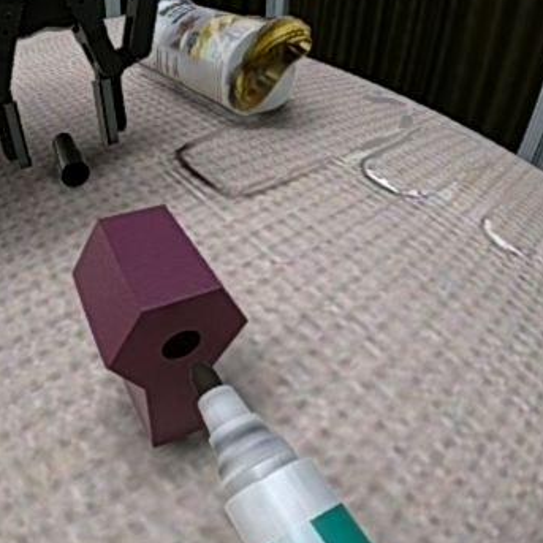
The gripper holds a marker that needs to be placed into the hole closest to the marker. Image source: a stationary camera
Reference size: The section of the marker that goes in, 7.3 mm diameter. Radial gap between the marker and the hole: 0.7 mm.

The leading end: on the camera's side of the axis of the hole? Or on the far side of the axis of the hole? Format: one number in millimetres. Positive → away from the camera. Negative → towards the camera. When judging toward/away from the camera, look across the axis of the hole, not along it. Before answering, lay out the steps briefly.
Leading end at (195, 362), hole at (181, 345)
Gap along the axis ≈ 6.3 mm
Pushed straight in, it lands at (181, 337)
Its miss has a component of 6.4 px towards the camera
Scale that way ≈ 2.72 px/mm
Offset = 6.4 / 2.72 = 2.4 mm
So: -2.4
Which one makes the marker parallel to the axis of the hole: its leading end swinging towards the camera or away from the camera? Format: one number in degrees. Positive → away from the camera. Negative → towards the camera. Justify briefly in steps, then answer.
If it were straight, the marker would be seen about 61° from end-on
It's seen about 60° from end-on
Its back end leans 61 - 60 = 1° towards the camera, so its leading end points away from the camera
So: -1
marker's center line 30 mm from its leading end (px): (279, 501)
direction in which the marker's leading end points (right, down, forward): [-0.46, -0.60, 0.65]
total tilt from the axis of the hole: 1°
